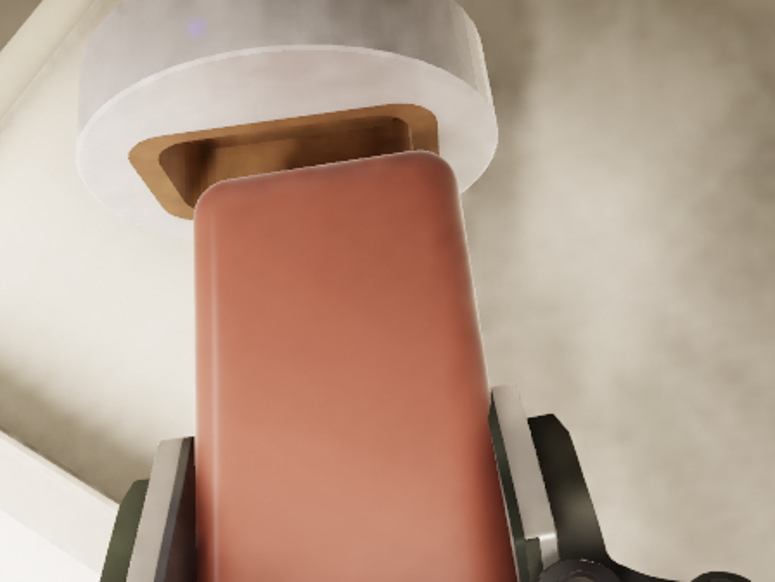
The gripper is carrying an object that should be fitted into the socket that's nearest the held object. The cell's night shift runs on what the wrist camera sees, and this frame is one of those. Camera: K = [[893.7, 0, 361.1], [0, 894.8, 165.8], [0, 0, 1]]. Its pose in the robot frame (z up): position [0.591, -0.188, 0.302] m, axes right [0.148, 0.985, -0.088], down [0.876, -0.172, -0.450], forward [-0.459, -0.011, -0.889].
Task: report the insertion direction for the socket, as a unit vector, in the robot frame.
[-1.00, 0.05, 0.00]

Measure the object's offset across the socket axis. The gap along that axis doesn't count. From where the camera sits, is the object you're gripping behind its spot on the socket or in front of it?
In front

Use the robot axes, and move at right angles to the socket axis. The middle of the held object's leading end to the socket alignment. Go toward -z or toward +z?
-z

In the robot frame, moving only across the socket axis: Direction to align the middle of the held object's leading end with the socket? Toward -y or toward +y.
-y

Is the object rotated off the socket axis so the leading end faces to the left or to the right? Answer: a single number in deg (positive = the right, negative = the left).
0

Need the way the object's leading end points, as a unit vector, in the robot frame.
[-1.00, 0.06, 0.01]

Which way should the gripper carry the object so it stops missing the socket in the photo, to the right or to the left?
It should carry it to the left.

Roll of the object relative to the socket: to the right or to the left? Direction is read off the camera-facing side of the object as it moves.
Left

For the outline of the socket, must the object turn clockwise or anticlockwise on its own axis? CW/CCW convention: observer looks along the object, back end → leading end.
Clockwise
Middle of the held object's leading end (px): (330, 187)
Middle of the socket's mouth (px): (292, 167)
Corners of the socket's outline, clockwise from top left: (147, 146), (408, 110), (417, 186), (194, 215)
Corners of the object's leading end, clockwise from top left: (203, 177), (434, 141), (445, 197), (241, 227)
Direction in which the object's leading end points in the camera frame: [-0.09, -0.89, 0.45]
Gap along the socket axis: 12.7 mm
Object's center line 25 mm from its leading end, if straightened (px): (340, 297)
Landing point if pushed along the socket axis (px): (326, 137)
